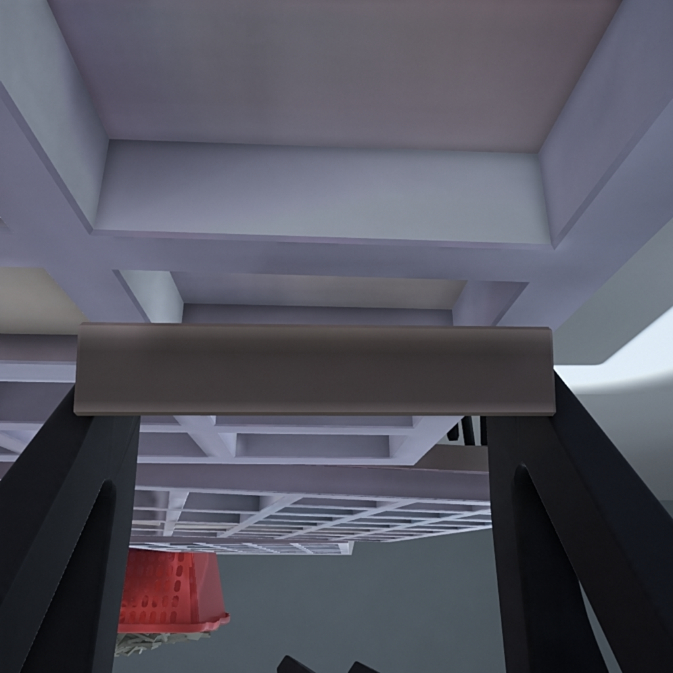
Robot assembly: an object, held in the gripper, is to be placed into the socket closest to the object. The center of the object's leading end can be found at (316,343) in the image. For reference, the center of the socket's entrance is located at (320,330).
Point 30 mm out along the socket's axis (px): (317,515)
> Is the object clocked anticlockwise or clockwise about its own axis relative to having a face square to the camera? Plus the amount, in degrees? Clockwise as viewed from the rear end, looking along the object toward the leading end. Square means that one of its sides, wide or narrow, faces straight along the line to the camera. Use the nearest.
2° clockwise
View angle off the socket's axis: 68°
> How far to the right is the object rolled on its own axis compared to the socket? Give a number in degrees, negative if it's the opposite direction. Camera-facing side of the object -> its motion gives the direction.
+1
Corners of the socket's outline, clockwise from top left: (114,268), (526,279), (457,372), (175,366)
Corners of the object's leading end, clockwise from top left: (76,321), (553,326), (463,357), (158,354)
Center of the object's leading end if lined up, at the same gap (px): (319,376)
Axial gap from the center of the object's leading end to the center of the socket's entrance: 8 mm
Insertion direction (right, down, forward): [0.00, -0.93, 0.37]
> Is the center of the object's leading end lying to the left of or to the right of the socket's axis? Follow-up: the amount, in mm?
1 mm left
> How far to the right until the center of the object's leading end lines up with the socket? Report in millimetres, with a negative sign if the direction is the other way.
+1
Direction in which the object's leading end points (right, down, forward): [0.00, -0.99, 0.13]
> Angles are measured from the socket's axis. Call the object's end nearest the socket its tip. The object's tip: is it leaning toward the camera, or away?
toward
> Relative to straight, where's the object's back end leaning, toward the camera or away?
It's leaning away from the camera.
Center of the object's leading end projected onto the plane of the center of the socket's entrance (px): (317,291)
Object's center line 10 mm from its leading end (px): (315,415)
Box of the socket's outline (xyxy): [114, 268, 526, 372]
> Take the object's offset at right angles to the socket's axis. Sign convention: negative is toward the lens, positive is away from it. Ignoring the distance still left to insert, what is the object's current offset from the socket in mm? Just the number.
-15
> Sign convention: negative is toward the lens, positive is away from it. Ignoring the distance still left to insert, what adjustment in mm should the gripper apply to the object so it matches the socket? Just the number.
15
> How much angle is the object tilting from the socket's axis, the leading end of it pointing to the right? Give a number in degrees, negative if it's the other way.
-1
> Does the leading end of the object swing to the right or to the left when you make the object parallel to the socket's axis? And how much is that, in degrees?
1° right
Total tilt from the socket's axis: 14°
